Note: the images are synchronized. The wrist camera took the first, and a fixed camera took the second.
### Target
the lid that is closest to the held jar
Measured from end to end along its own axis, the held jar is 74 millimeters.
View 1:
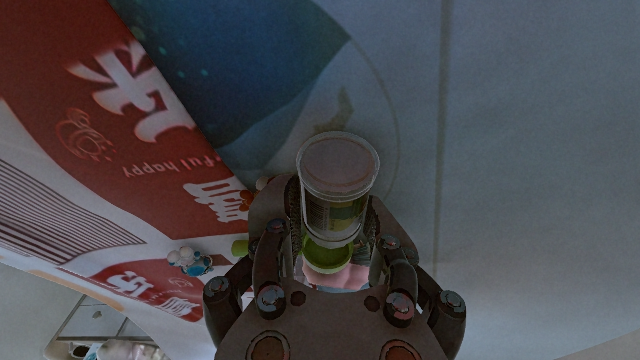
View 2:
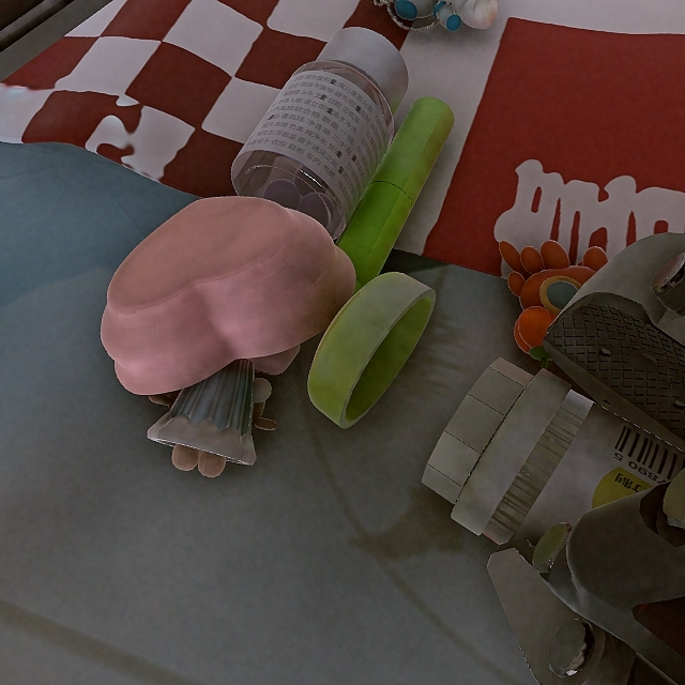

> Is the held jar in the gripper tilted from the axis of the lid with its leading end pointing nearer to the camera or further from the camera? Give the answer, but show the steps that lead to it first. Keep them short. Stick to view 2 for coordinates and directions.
If it were straight, the held jar would be seen about 88° from end-on
It's seen about 83° from end-on
Its back end leans 88 - 83 = 5° nearer to the camera, so its leading end points further from the camera
=> further
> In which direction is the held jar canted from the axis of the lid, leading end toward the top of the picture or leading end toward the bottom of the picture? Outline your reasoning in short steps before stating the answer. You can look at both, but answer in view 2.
Leading end at [462, 421]
30 mm back along its center line: [575, 491]
If it were straight, that would be at [571, 494]
The difference has a component of 4.7 px toward the top of the picture
At about 4.28 px/mm, that's 4.7 / 4.28 = 1.1 mm
Its back end leans asin(1.1 / 30) = 2° that way, so its leading end points toward the bottom of the picture
=> down
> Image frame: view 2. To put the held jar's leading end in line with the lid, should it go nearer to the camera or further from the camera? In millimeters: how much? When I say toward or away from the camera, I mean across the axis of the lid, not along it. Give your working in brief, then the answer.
View 2: leading end at [462, 421], lid at [389, 360]
View 1: leading end at [331, 225], lid at [327, 243]
Let g be the gap along the axis, d the offset away from view 2's camera, and s the offset downward in view 2
s ≈ 2.6 mm
In view 2 it looks 23.7 mm out along the axis: 0.98 g + 0.2 d = 23.7
In view 1 it looks 13.6 mm out along the axis: 0.48 g + 0.82 d + 0.31 s = 13.6
Solving: g = 23.8 mm, d = 1.6 mm
=> nearer, 1.6 mm
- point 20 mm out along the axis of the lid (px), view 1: [328, 230]
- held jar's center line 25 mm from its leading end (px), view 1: [332, 207]
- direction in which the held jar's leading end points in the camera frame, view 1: [-0.01, 0.61, 0.79]
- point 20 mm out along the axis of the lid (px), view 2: [454, 403]
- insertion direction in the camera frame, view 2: [-0.79, -0.54, 0.29]
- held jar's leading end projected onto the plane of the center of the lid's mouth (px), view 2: [385, 369]
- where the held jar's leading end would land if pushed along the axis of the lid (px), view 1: [329, 241]
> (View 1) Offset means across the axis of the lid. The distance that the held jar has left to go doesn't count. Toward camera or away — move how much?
2.3 mm toward the camera.
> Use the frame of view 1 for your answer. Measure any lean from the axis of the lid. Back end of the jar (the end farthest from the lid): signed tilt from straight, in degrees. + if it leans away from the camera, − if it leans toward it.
-6°
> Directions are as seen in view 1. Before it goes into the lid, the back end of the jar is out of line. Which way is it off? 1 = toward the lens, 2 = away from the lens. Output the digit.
1
